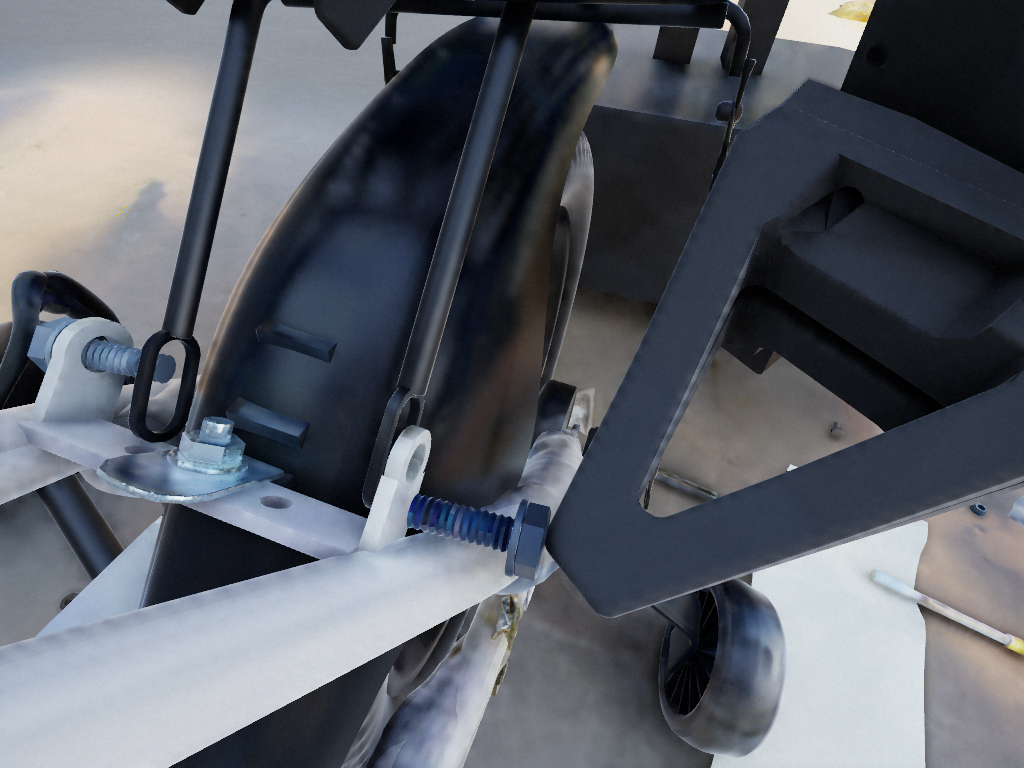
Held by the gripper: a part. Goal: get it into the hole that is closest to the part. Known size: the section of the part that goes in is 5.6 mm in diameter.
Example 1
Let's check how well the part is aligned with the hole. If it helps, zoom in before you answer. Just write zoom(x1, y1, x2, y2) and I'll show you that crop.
zoom(320, 350, 630, 660)
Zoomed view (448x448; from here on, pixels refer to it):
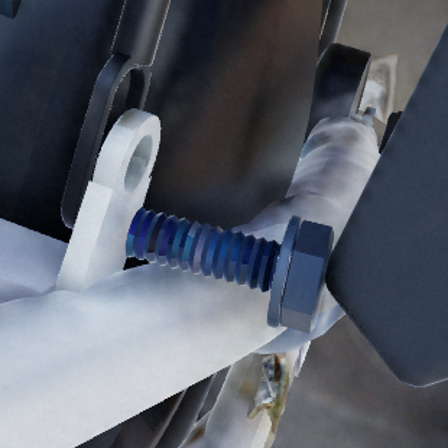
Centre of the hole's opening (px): (138, 163)
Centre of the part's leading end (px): (135, 232)
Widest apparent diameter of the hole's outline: 62 px
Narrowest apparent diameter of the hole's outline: 19 px
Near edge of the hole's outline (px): (129, 159)
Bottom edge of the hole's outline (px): (127, 193)
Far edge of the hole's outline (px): (147, 168)
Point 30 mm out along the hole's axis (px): (386, 244)
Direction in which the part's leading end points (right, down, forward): [-0.97, -0.20, 0.16]
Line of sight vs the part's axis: 73.4°
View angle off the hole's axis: 71.8°
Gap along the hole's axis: 2.7 mm
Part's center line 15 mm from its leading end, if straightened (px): (259, 274)
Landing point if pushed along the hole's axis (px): (114, 224)
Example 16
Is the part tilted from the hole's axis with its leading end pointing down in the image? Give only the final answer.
Yes
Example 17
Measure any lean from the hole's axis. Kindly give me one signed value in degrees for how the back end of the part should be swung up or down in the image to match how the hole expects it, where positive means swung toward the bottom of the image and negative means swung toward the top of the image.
+4.3°
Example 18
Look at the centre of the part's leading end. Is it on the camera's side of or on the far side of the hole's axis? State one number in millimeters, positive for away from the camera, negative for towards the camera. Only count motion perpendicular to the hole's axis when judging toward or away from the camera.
-0.7
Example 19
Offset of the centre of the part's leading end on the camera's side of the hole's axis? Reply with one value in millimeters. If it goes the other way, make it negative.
0.7
